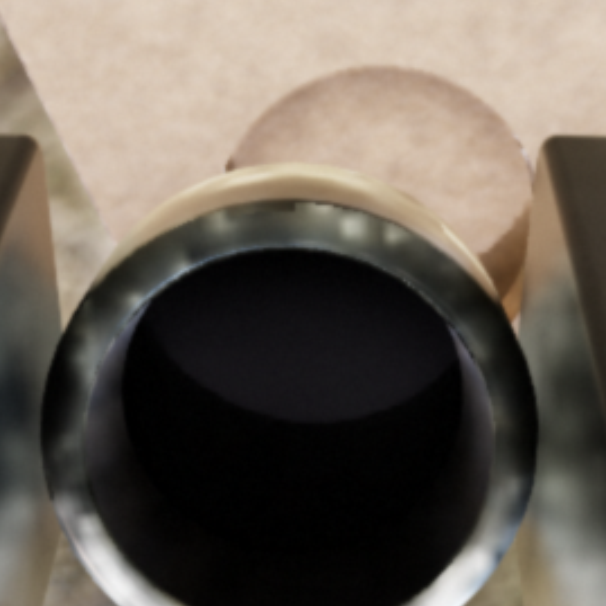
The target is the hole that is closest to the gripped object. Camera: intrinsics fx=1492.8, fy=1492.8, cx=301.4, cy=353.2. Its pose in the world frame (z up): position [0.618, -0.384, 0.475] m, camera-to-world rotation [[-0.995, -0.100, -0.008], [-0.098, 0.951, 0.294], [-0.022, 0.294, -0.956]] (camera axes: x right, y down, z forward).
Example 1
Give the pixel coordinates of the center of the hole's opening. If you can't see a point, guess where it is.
(377, 233)
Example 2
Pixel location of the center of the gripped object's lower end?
(293, 379)
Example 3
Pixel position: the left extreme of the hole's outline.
(212, 232)
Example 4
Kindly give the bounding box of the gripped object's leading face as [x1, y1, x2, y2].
[75, 161, 513, 579]
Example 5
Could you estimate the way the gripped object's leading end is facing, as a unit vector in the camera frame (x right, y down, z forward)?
[0.01, -0.29, 0.96]
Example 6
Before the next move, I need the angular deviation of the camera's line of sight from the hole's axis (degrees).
12.6°
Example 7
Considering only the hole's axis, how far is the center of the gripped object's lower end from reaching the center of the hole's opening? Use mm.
Hard to tell from nearly end-on: probably 27 to 39 mm. A side view would help.
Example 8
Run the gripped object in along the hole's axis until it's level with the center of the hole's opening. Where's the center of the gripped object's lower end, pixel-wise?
(304, 248)
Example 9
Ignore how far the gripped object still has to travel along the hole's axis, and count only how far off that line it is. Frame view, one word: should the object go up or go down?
up
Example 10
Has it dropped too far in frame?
Yes
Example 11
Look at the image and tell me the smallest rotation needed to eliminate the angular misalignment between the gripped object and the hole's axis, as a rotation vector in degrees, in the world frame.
[0, 0, 0]
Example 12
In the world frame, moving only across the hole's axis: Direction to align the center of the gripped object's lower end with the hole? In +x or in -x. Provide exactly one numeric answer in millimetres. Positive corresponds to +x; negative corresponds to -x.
-5
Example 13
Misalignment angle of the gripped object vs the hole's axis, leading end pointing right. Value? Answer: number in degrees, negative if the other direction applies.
-0.4
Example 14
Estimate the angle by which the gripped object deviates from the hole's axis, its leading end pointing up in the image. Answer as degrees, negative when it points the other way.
-0.3
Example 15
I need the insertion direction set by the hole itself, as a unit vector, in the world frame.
[0.00, 0.00, -1.00]
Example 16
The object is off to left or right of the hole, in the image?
Left
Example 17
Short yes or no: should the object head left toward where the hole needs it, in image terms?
No
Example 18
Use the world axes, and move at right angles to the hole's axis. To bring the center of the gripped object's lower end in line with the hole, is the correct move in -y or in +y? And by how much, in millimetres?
-y, 2 mm
